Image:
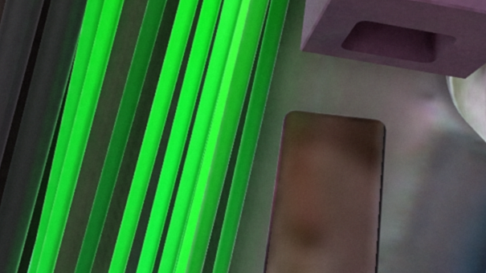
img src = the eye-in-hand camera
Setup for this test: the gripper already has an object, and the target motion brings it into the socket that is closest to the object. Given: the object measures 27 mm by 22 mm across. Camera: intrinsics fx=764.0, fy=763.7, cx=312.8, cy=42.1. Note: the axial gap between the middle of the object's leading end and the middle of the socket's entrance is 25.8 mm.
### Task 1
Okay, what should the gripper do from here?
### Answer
Tilt the object's rear end 9° away from the viewer, pivoting on its leading end. Roll it 10° clockwise, as seen from its rear end. Shift the object 15.4 mm to the right and 0.9 mm toward the viewer. Then guide it straight in.
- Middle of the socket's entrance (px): (397, 43)
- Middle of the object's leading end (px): (333, 127)
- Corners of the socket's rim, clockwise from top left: (359, 19), (460, 37), (430, 64), (338, 48)
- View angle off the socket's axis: 68°
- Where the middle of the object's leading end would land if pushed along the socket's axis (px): (342, 39)
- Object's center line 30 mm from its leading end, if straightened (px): (322, 240)
